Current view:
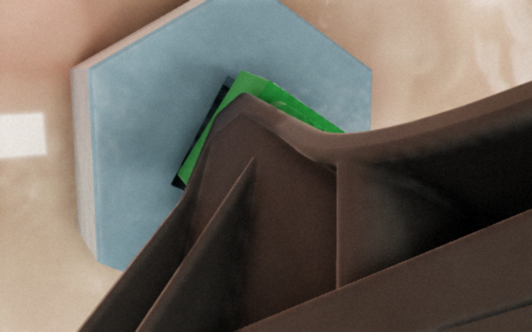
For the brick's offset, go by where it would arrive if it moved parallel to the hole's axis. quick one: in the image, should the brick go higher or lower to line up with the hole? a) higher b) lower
b

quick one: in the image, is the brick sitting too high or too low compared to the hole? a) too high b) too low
a

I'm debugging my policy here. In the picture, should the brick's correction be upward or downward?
Downward

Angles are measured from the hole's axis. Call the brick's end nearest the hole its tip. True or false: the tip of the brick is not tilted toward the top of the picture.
False

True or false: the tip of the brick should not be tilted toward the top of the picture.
True

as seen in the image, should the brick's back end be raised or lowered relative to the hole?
it should be raised.
